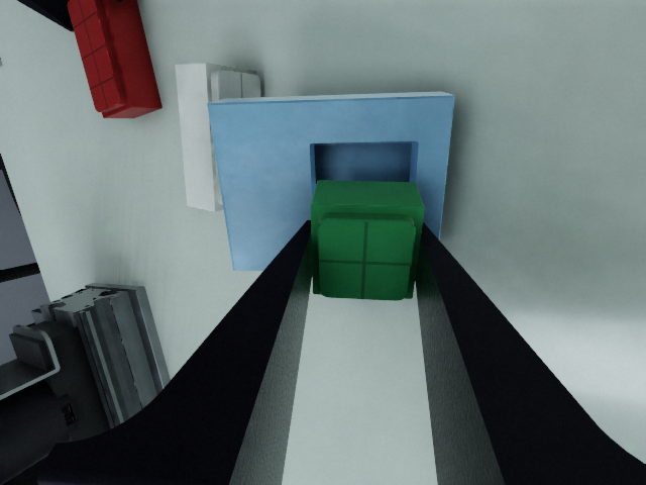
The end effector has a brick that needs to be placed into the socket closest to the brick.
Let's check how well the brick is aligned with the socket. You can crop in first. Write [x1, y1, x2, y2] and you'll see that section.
[260, 40, 550, 330]
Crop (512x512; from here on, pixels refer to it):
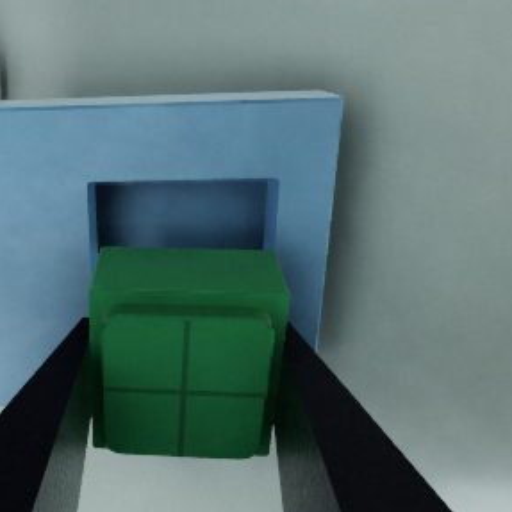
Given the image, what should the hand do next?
Swing the brick's tail end 4° toward the viewer, pivoting on its leading end. Shift the brick 9.5 mm toward the viewer. Then push it straight in.
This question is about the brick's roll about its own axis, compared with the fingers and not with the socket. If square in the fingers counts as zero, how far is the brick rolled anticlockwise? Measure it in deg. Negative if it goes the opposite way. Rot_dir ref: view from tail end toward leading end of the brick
-1
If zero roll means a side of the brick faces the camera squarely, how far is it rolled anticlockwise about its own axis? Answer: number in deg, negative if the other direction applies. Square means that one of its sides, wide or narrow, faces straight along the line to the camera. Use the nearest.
-3
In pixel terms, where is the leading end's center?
(183, 326)
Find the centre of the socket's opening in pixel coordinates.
(181, 272)
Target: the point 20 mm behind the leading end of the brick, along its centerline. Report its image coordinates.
(183, 380)
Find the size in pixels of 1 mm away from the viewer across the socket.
5.0
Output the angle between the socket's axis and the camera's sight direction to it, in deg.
18°
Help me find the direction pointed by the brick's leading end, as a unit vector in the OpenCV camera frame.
[0.09, -0.48, 0.87]
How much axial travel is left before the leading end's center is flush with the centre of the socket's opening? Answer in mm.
4.3 mm
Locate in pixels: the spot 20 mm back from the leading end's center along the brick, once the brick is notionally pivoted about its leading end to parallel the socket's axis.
(185, 372)
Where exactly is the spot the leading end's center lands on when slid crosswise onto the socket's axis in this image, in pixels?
(181, 279)
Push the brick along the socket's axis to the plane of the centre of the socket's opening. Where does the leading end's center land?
(182, 318)
